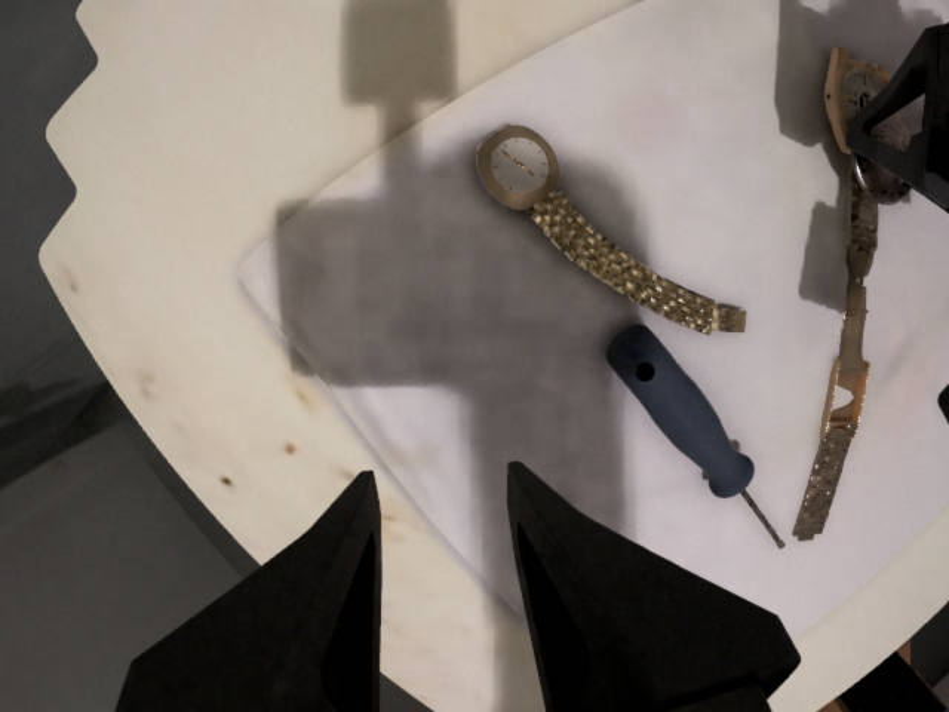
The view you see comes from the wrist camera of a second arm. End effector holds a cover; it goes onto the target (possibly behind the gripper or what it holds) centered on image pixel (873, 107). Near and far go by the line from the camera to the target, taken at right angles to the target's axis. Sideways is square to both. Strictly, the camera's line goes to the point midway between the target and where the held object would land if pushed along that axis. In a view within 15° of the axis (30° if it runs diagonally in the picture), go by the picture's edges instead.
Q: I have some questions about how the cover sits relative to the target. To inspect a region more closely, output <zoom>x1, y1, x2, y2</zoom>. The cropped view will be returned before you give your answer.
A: <zoom>599, 10, 949, 360</zoom>
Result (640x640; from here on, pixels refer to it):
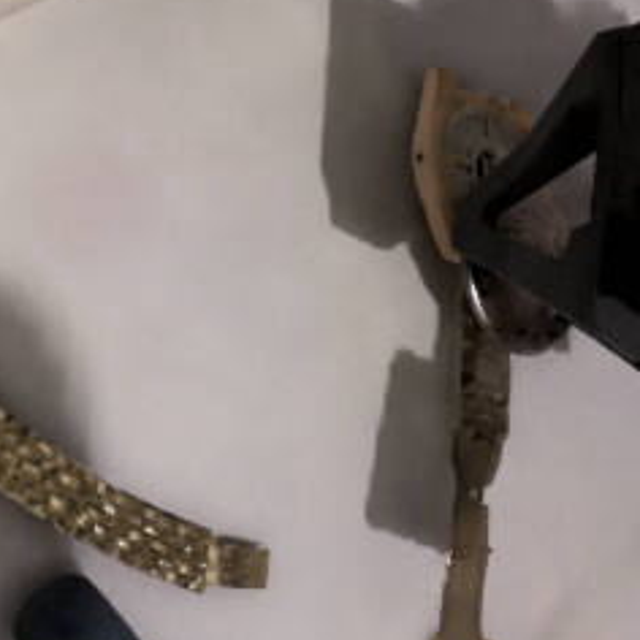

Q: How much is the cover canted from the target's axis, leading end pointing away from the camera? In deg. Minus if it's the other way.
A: 3.3

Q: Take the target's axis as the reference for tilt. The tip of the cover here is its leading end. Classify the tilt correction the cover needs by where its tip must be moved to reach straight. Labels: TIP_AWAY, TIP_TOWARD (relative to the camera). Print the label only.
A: TIP_TOWARD

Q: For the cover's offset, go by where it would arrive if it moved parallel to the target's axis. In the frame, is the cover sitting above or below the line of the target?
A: Below

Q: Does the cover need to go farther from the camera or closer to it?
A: Farther from the camera, by 13.7 mm.

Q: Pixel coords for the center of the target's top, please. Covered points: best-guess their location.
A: (501, 177)

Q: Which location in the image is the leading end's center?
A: (522, 262)

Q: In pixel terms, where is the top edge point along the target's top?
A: (470, 94)

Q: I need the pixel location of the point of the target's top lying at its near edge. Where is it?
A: (447, 188)

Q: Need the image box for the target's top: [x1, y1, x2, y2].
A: [440, 94, 555, 263]

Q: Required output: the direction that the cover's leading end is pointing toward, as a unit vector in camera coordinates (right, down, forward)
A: [0.01, -0.34, 0.94]

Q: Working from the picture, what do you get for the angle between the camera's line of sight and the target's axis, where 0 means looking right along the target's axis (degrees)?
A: 49.0

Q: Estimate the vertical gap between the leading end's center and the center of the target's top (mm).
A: 9.9

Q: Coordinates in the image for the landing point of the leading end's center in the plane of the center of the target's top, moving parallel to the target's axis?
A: (499, 266)
